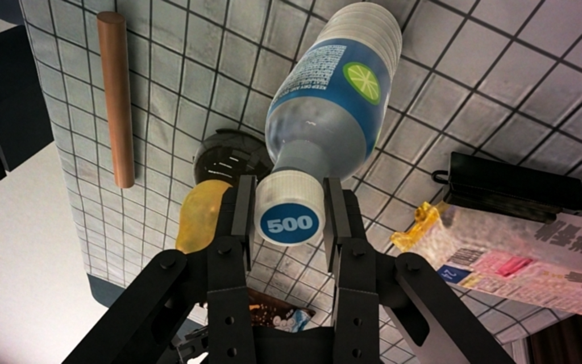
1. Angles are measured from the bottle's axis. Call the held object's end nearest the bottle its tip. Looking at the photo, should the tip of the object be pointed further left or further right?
It should be pointed further right.
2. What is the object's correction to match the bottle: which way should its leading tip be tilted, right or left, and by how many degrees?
Right, 17 degrees
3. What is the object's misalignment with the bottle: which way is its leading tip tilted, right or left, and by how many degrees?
Left, 17 degrees
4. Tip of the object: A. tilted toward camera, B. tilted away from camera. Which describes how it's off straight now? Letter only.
B
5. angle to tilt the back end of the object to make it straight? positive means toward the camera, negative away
-7°
